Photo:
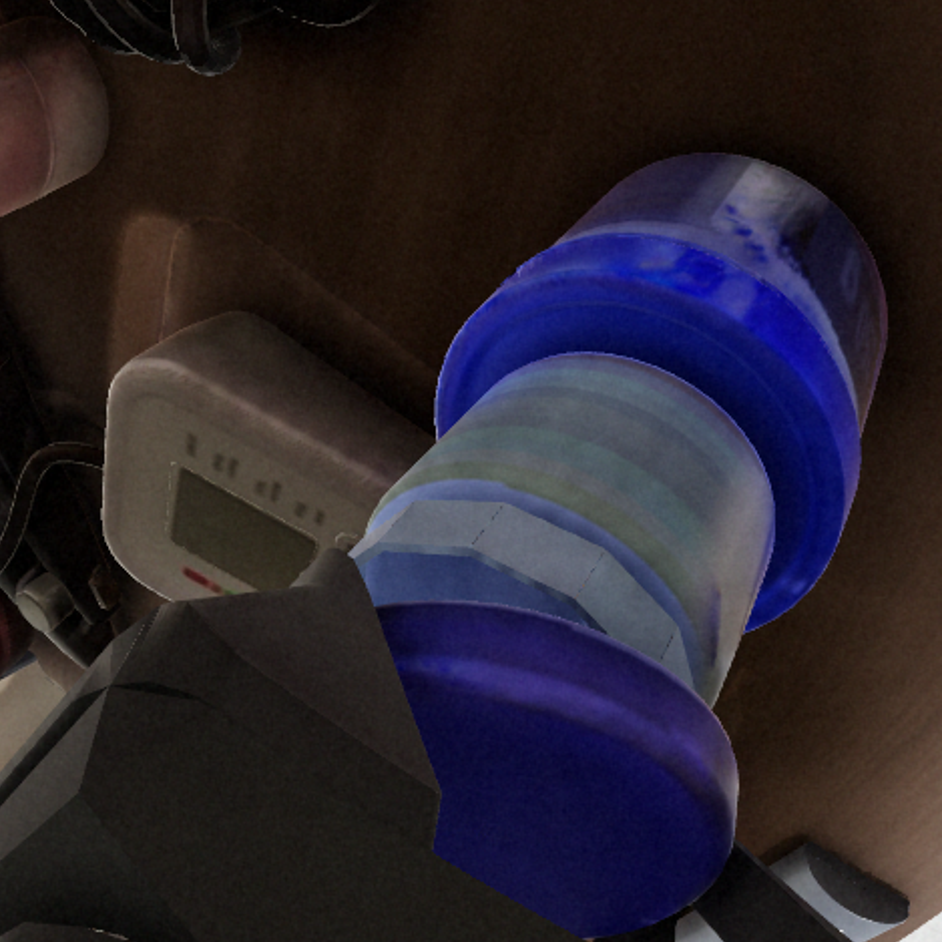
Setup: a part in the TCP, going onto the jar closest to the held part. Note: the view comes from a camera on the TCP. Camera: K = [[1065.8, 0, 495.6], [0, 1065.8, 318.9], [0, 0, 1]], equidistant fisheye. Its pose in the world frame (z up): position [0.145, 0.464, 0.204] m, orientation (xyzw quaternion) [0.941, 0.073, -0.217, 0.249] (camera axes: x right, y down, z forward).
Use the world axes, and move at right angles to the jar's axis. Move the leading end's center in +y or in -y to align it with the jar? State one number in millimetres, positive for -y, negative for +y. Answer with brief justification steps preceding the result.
Move right ≈ -6.3 mm, along [0.95, -0.31, 0.00]
Move away from the camera ≈ 4.1 mm, along [-0.31, -0.95, 0.00]
y: -6.3 × -0.31 + 4.1 × -0.95 = -1.9 mm
Answer: 1.9
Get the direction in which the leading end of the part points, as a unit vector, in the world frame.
[-0.25, 0.00, -0.97]
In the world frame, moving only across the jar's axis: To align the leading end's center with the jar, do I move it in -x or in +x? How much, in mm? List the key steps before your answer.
Move right ≈ -6.3 mm, along [0.95, -0.31, 0.00]
Move away from the camera ≈ 4.1 mm, along [-0.31, -0.95, 0.00]
x: -6.3 × 0.95 + 4.1 × -0.31 = -7.3 mm
Answer: 7.3 mm -x
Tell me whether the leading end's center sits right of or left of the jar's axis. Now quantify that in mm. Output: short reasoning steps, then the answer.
Leading end at (505, 752), jar at (483, 698)
Gap along the axis ≈ 8.4 mm
Pushed straight on, it lands at (533, 708)
Its miss has a component of 47.1 px right
Scale that way ≈ 7.46 px/mm
Offset = 47.1 / 7.46 = 6.3 mm
Answer: 6.3 mm right
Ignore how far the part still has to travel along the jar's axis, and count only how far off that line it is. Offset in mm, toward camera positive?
4.1 mm
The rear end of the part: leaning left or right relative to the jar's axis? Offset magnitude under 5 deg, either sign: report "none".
Right
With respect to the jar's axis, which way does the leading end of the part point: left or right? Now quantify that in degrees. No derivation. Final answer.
14 deg left
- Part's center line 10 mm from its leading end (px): (488, 815)
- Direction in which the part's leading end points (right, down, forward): [0.20, -0.48, 0.85]
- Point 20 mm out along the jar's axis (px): (410, 804)
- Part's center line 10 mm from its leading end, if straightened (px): (468, 809)
